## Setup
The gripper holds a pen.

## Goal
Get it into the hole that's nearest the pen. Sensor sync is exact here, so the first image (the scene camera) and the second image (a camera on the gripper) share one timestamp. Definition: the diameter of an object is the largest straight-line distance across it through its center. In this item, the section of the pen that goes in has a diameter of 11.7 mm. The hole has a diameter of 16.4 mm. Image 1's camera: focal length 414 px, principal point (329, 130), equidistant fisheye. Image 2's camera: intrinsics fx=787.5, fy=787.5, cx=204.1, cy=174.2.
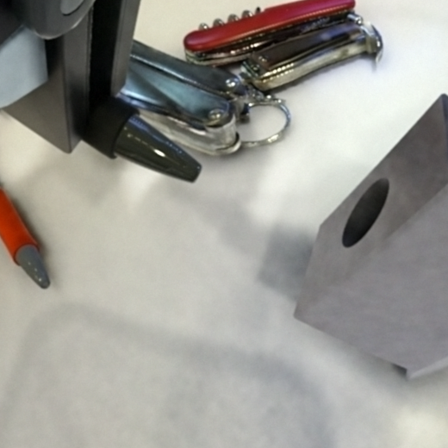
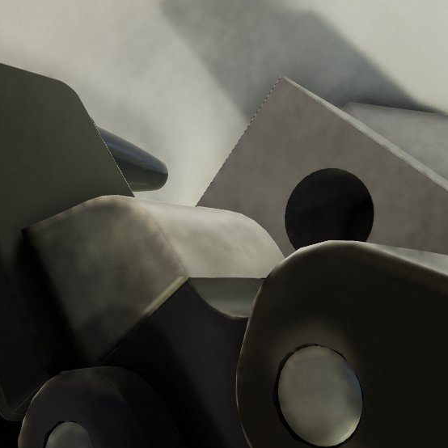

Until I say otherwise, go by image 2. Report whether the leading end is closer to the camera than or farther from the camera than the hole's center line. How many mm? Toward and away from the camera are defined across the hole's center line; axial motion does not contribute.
Farther, 11.2 mm
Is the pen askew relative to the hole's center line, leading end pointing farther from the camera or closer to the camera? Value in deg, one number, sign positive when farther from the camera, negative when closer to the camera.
-4
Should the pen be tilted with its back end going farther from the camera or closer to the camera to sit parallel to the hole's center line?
Closer
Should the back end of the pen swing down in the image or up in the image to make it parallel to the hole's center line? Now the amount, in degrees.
Up, 2°
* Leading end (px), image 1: (198, 175)
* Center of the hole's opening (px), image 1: (364, 212)
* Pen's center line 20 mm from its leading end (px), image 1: (114, 127)
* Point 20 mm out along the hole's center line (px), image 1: (280, 160)
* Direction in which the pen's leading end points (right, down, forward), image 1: [0.87, 0.47, 0.15]
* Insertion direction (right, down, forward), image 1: [0.83, 0.54, 0.14]
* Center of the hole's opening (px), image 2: (327, 215)
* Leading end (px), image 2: (159, 176)
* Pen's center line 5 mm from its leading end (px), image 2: (134, 169)
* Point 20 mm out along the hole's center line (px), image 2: (268, 196)
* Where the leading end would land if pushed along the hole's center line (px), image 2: (269, 209)
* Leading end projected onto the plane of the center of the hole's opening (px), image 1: (334, 256)
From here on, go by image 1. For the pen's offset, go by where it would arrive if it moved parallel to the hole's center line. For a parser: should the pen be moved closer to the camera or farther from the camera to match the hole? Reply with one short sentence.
It should be moved closer to the camera.
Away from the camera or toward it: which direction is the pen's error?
Away from the camera.
